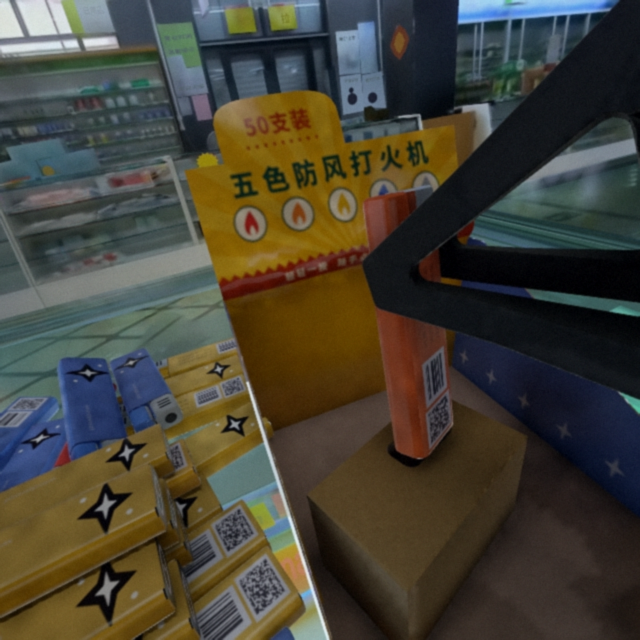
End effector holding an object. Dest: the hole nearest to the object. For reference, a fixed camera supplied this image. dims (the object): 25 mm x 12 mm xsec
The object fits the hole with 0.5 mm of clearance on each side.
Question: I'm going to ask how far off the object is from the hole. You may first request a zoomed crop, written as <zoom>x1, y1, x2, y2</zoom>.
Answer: <zoom>300, 280, 520, 500</zoom>
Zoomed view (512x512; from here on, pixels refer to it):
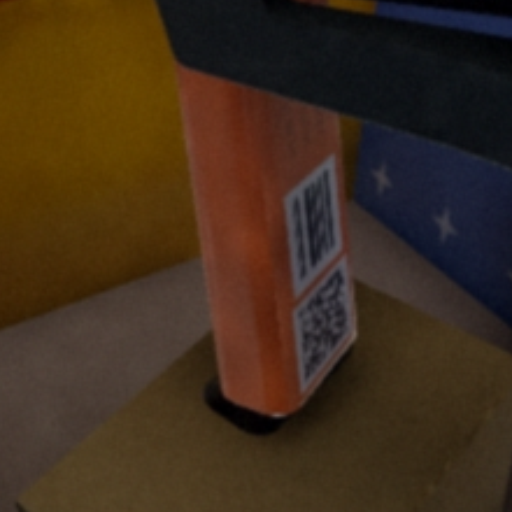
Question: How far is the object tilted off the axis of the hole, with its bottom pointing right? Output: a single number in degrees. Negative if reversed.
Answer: 6
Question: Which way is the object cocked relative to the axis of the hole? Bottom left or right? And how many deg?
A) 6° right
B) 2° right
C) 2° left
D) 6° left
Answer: A
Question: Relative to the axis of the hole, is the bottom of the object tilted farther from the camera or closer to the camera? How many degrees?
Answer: 10° closer
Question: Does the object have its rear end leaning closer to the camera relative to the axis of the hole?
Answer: no
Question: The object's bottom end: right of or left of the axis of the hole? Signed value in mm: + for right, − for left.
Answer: 1.8
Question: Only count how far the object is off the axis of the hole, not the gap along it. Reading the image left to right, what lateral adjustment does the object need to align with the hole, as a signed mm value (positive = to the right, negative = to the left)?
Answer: -1.8 mm
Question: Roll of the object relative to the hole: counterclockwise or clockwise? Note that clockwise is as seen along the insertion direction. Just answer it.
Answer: counterclockwise
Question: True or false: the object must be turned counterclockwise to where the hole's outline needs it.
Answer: False
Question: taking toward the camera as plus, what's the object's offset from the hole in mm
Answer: +2.6 mm
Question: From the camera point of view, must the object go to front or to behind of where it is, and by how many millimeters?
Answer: To behind, 2.6 mm
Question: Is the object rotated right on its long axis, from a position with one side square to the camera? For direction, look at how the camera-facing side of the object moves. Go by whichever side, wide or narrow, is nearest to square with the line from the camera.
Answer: no
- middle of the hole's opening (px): [279, 368]
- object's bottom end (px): [291, 362]
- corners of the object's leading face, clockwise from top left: [293, 309], [364, 329], [288, 425], [212, 397]
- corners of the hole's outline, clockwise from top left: [192, 396], [292, 304], [363, 342], [263, 445]
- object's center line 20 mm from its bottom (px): [277, 244]
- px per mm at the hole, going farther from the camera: 4.9
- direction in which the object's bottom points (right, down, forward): [0.18, 0.94, 0.30]
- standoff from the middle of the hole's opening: 4.4 mm
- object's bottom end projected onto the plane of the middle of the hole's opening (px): [291, 383]
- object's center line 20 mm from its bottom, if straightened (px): [292, 259]
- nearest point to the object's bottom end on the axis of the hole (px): [279, 348]
